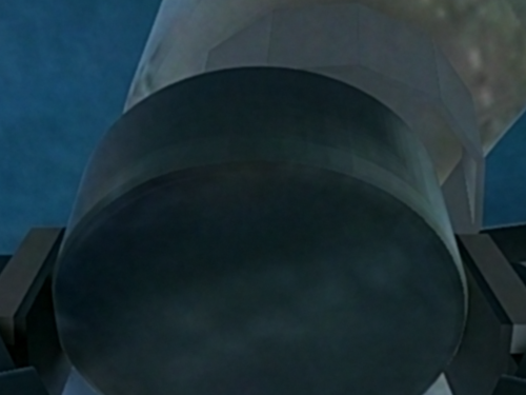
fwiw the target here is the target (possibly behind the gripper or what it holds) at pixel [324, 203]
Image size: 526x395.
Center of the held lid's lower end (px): [260, 224]
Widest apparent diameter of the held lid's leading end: 364 px
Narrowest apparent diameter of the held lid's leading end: 282 px
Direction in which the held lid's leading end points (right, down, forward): [0.01, -0.63, 0.78]
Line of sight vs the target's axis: 39°
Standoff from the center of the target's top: 6.0 mm
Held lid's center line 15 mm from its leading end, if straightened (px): [253, 285]
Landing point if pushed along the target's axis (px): [262, 201]
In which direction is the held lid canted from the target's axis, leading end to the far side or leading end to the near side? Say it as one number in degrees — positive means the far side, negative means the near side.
1
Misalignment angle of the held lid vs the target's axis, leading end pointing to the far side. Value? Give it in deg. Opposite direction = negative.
1
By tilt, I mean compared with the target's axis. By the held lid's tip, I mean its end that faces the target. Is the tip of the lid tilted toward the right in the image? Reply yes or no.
no
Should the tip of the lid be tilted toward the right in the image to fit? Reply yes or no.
yes
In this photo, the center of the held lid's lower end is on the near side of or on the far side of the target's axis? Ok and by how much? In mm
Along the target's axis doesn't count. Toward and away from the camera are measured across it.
0.6 mm to the far side
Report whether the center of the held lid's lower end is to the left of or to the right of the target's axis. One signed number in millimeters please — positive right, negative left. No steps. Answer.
-10.7
